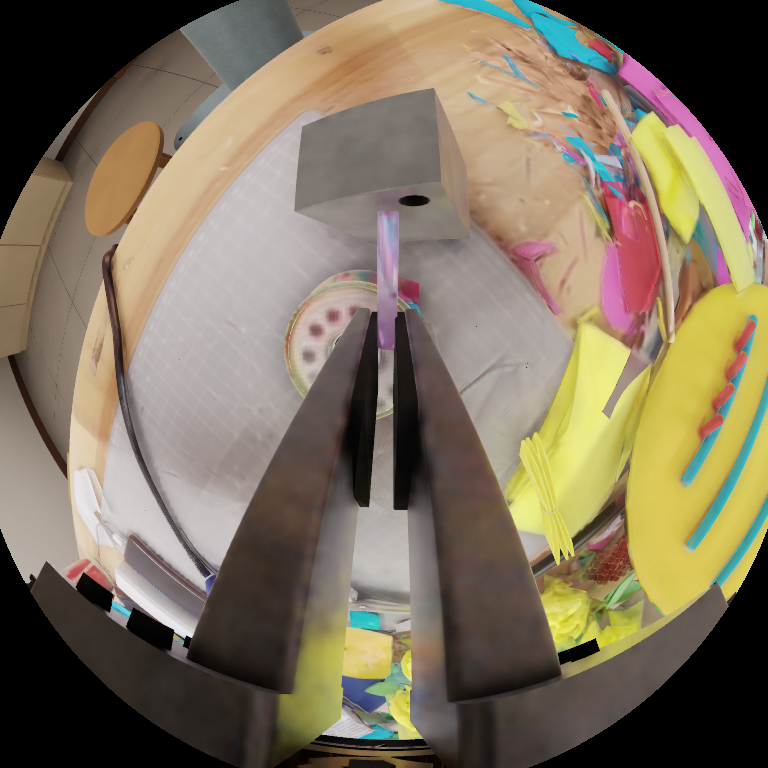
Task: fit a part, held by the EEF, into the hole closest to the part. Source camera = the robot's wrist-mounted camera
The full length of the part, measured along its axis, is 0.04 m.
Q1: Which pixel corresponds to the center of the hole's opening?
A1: (414,201)
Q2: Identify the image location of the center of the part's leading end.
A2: (388,211)
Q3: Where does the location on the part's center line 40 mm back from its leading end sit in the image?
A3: (386,345)
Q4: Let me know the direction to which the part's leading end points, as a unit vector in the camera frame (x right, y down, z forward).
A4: [0.01, -0.88, -0.47]
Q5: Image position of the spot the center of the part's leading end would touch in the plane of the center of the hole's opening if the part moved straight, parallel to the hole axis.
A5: (388,203)
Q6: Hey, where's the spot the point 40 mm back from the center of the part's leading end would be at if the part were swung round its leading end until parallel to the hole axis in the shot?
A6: (388,353)
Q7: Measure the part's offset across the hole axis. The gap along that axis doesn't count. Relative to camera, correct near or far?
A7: Near
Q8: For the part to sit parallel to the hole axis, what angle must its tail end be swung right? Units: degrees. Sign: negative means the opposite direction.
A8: 1
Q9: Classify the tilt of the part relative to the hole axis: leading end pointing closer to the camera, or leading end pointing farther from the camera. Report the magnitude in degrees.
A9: closer, 14°
